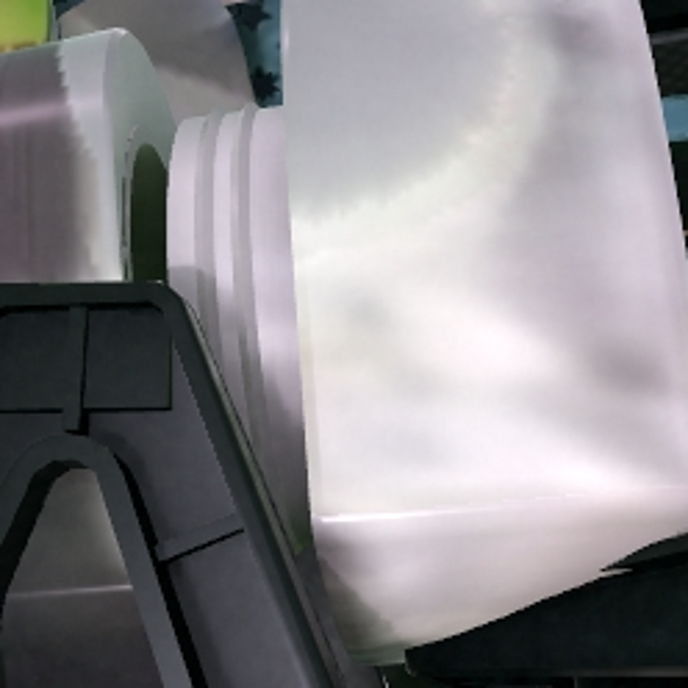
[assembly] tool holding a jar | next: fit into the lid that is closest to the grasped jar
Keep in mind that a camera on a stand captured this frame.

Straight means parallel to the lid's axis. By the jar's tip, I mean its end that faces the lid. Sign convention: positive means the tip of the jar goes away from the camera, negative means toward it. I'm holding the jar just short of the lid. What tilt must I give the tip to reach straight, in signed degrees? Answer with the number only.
-2

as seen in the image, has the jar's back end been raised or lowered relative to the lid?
it's been lowered.

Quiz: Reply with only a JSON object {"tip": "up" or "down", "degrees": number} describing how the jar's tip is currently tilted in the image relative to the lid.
{"tip": "up", "degrees": 3}

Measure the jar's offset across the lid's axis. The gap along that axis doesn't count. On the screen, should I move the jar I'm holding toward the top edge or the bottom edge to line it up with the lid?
bottom

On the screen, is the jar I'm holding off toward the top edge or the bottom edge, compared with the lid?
top

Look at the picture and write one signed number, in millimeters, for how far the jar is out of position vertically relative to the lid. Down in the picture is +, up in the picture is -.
-3 mm
